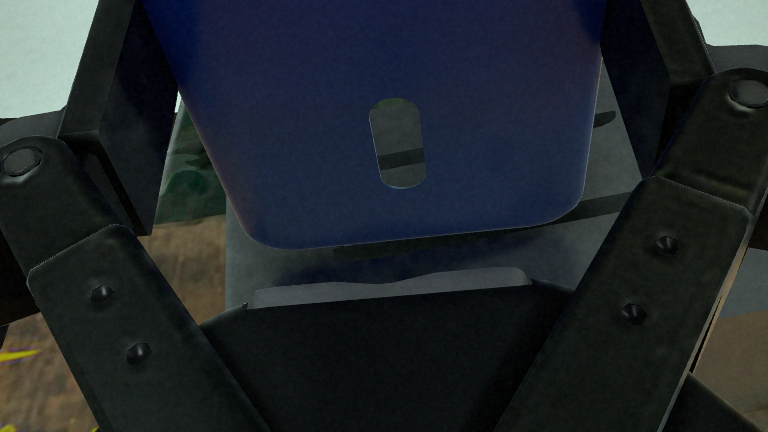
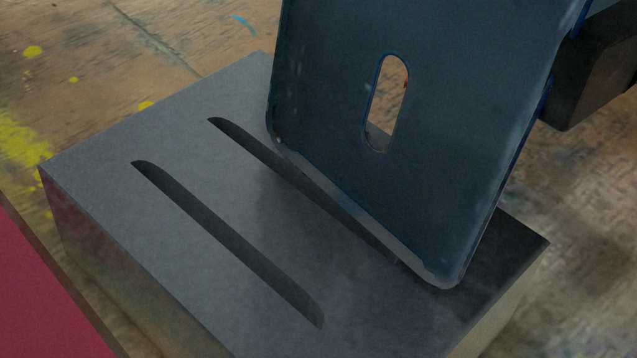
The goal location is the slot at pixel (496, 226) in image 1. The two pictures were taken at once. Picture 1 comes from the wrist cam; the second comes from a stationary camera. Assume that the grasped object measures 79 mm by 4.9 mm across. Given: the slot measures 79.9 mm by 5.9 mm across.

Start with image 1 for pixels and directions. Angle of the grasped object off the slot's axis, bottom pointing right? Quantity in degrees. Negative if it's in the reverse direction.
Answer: -1
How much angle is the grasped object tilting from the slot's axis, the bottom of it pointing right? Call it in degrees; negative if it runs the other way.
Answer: -1
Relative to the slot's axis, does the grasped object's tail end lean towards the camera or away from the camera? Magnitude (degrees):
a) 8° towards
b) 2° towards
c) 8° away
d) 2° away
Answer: a
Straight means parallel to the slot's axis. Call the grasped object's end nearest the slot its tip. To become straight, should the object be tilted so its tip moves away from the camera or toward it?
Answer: It should be tilted so its tip moves toward the camera.
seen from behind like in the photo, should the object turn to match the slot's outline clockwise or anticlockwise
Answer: anticlockwise
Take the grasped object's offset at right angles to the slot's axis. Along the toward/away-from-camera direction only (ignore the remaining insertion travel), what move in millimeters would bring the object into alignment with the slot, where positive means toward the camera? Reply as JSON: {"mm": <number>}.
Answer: {"mm": -2.9}
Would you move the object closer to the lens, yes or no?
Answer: No
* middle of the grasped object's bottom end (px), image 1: [413, 234]
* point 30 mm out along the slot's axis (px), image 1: [490, 132]
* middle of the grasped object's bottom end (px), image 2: [351, 208]
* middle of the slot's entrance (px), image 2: [299, 180]
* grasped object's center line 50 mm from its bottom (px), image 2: [393, 58]
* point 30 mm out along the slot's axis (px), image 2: [305, 105]
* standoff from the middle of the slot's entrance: 3.7 mm
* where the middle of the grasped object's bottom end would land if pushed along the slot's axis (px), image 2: [349, 216]
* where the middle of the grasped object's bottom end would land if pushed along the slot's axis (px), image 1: [415, 244]
